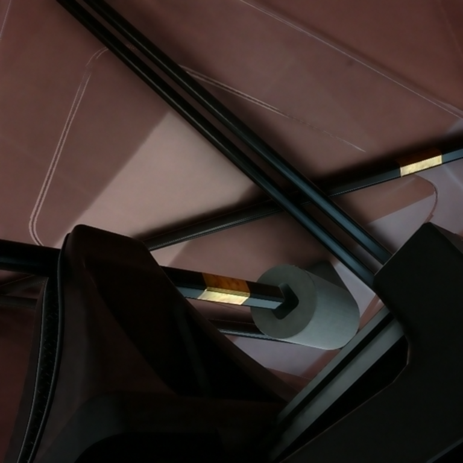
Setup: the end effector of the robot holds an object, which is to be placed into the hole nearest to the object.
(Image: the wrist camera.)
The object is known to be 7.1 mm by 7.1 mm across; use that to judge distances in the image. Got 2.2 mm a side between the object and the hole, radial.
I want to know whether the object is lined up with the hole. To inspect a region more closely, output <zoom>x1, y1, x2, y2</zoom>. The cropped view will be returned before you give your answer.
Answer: <zoom>210, 230, 350, 370</zoom>
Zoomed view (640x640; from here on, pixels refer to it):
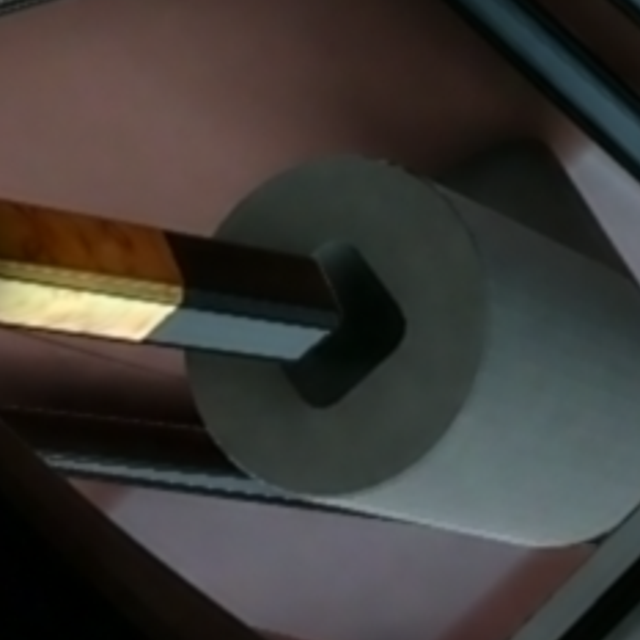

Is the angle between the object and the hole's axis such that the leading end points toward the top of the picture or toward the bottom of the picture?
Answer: Up

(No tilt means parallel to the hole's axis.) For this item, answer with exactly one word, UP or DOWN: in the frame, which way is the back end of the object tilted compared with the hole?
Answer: DOWN

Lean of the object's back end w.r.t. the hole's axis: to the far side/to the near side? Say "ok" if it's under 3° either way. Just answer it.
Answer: Far side

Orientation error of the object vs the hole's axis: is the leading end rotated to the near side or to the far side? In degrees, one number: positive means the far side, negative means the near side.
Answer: -12

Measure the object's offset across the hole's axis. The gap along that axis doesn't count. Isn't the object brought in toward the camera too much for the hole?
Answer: Yes

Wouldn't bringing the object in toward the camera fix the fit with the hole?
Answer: No

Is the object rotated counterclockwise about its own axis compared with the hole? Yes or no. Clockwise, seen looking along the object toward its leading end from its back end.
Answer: No
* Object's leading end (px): (304, 310)
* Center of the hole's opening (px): (329, 323)
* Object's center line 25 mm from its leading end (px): (75, 273)
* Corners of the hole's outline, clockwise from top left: (244, 316), (340, 226), (417, 330), (317, 421)
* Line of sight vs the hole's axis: 29°
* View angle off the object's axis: 42°
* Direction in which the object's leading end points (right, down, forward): [0.72, 0.19, 0.67]
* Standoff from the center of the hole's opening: 10 mm
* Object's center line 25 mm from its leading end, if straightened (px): (139, 252)
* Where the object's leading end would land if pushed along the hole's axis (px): (361, 330)
